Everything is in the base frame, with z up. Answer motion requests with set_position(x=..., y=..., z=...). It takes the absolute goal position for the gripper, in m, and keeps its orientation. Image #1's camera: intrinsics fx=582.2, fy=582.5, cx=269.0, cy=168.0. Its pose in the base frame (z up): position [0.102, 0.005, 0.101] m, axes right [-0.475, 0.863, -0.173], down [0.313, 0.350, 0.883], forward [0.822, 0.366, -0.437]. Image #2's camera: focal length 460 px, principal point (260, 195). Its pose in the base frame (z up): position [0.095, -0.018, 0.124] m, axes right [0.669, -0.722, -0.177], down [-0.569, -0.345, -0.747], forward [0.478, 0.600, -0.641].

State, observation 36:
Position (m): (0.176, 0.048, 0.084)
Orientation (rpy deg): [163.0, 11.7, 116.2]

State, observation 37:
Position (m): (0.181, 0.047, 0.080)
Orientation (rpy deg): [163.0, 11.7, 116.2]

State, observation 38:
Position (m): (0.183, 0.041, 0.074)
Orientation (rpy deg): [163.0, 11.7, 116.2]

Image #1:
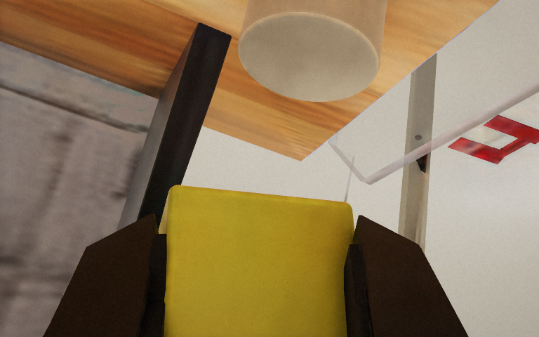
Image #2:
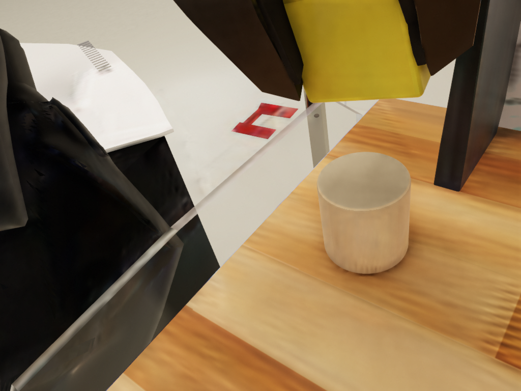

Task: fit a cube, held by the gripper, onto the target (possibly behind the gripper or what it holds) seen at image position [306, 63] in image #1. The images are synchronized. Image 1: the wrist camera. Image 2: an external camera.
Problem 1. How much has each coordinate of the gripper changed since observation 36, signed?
(0.007, -0.007, -0.010)
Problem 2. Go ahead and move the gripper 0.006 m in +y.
set_position(x=0.183, y=0.047, z=0.074)
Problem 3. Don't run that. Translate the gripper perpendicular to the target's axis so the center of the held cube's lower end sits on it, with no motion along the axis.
set_position(x=0.180, y=0.046, z=0.074)
